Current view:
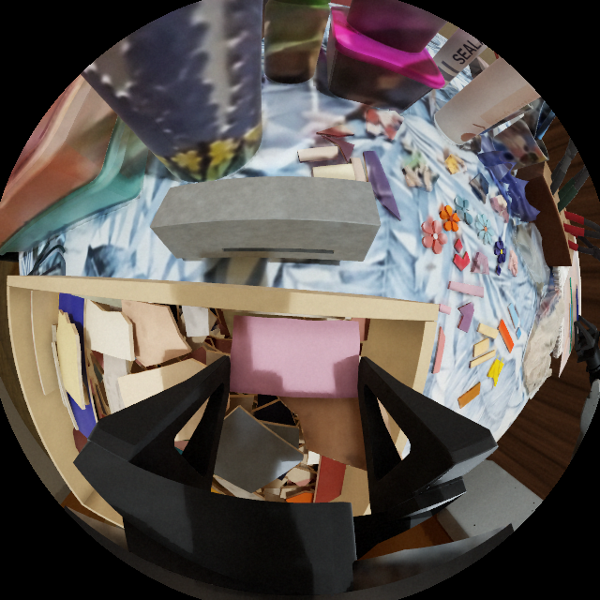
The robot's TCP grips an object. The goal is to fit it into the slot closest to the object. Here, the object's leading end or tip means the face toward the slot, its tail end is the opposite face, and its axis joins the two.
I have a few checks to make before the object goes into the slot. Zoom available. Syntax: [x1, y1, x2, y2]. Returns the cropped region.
[180, 180, 420, 420]
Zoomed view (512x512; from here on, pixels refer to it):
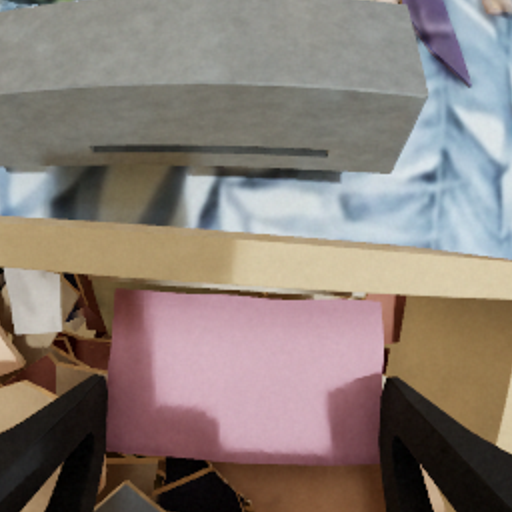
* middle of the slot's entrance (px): (205, 149)
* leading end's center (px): (247, 295)
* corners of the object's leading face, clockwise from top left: (115, 288), (380, 299), (377, 300), (118, 290)
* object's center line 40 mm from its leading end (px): (241, 452)
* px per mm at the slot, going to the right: 3.5
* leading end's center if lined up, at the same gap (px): (191, 290)
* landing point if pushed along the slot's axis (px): (254, 154)
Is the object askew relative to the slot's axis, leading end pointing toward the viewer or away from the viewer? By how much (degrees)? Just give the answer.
toward, 9°
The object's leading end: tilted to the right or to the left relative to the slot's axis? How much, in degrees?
left, 1°
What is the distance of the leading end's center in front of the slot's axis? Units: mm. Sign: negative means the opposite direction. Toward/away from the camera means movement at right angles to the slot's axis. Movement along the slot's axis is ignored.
-0.8
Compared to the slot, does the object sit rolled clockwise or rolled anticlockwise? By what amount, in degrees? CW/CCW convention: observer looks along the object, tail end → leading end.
clockwise, 1°
